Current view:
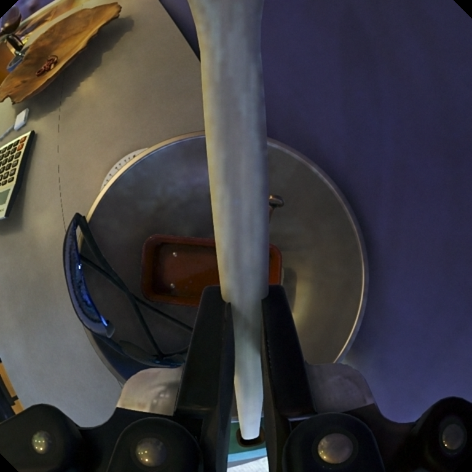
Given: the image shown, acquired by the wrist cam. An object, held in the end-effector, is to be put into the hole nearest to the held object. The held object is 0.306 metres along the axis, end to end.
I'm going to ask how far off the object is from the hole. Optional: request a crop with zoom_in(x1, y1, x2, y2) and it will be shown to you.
zoom_in(210, 372, 310, 472)
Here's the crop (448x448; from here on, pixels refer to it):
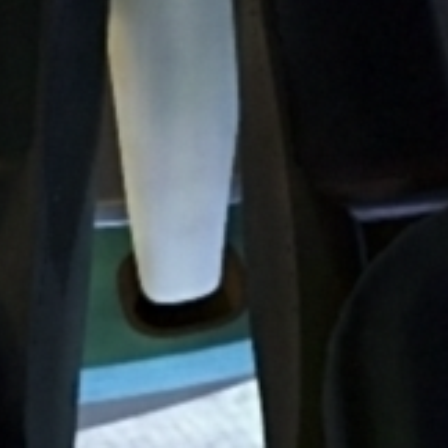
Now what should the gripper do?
It's lined up and straight, so slide it straight in.
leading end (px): [179, 276]
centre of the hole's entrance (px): [182, 286]
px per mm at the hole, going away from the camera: 5.5
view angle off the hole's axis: 16 deg
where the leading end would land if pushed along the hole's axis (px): [179, 294]
